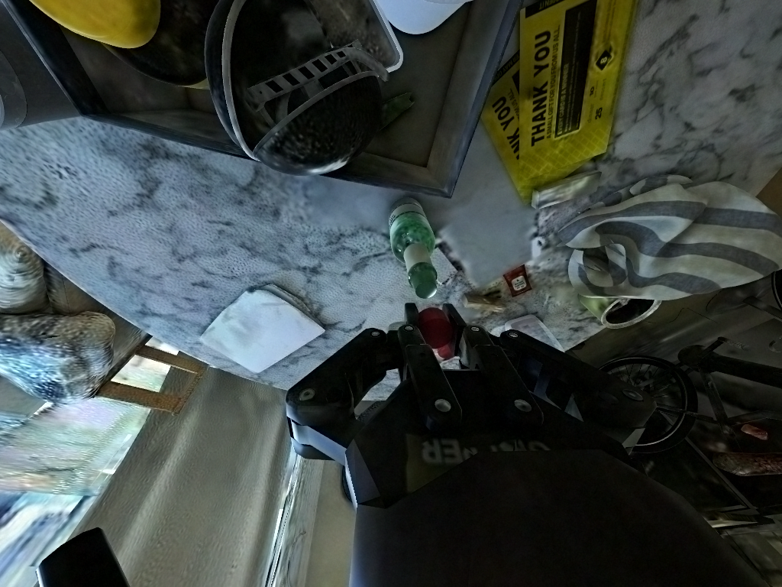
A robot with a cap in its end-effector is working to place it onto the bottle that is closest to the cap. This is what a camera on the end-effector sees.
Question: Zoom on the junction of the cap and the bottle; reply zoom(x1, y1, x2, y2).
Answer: zoom(370, 260, 470, 360)
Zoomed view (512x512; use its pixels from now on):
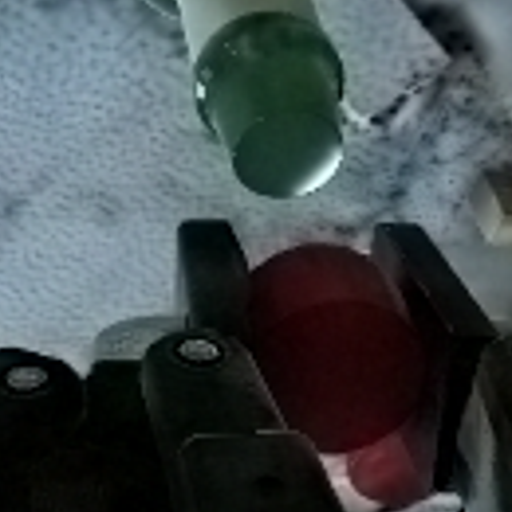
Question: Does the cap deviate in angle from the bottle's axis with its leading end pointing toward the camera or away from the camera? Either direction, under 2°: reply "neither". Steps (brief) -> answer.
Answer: Leading end at (313, 317)
10 mm back along its center line: (326, 359)
If it were straight, that would be at (327, 373)
The difference has a component of 12.0 px toward the camera
At about 5.2 px/mm, that's 12.0 / 5.2 = 2.3 mm
Its rear end leans asin(2.3 / 10) = 13° that way, so its leading end points away from the camera
Answer: Away
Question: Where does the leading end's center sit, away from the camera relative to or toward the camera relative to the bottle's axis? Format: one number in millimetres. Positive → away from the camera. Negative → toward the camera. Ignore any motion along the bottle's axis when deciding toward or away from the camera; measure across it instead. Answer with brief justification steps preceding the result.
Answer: Leading end at (313, 317), bottle at (287, 156)
Gap along the axis ≈ 34.4 mm
Pushed straight on, it lands at (273, 161)
Its miss has a component of 1.7 px away from the camera
Scale that way ≈ 4.91 px/mm
Offset = 1.7 / 4.91 = 0.3 mm
Answer: 0.3
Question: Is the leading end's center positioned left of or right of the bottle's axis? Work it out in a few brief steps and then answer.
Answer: Leading end at (313, 317), bottle at (287, 156)
Gap along the axis ≈ 34.4 mm
Pushed straight on, it lands at (273, 161)
Its miss has a component of 15.3 px left
Scale that way ≈ 6.44 px/mm
Offset = 15.3 / 6.44 = 2.4 mm
Answer: Left
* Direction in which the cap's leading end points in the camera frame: [0.00, -0.43, 0.90]
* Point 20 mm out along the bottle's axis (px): (311, 240)
